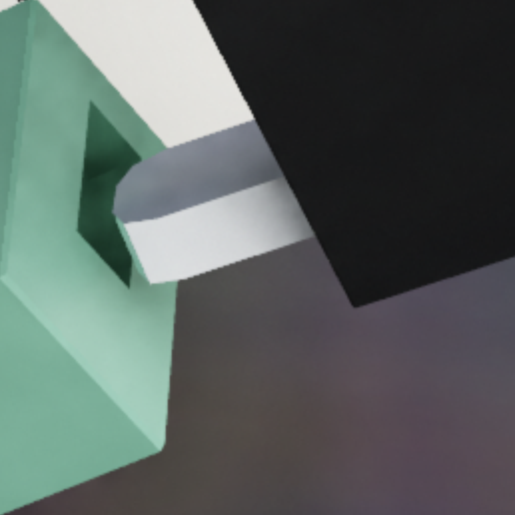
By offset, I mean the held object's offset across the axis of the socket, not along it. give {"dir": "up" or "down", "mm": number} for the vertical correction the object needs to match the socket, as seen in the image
{"dir": "up", "mm": 4}
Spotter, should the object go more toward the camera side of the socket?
No
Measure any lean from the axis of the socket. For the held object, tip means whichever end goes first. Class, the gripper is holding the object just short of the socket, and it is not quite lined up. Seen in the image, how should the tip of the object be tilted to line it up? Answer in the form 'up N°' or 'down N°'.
down 4°
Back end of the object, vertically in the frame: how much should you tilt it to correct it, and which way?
4°, up
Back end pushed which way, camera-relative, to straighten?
Toward the camera.
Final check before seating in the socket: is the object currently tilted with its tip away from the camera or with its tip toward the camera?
It is tilted with its tip 13° toward the camera.
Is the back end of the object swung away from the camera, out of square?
Yes
